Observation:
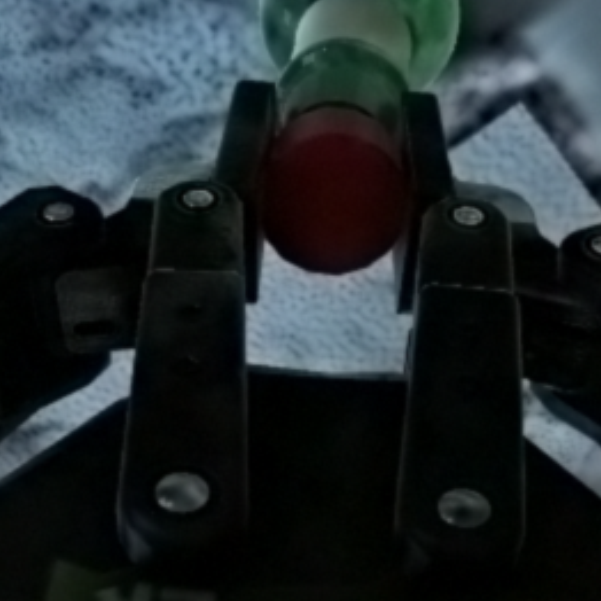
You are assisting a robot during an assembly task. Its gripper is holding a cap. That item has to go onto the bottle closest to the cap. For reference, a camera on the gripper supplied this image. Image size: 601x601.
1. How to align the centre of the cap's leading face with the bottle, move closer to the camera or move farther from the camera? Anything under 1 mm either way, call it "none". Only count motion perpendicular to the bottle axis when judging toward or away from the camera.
Closer
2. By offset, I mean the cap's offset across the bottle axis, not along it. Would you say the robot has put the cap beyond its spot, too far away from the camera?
Yes
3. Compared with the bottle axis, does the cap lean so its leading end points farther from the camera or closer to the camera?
Farther
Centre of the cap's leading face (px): (333, 173)
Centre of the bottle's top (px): (335, 150)
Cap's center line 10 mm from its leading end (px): (332, 195)
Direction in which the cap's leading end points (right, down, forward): [0.04, -0.26, 0.96]
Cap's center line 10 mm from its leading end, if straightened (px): (328, 199)
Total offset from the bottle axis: 3.5 mm
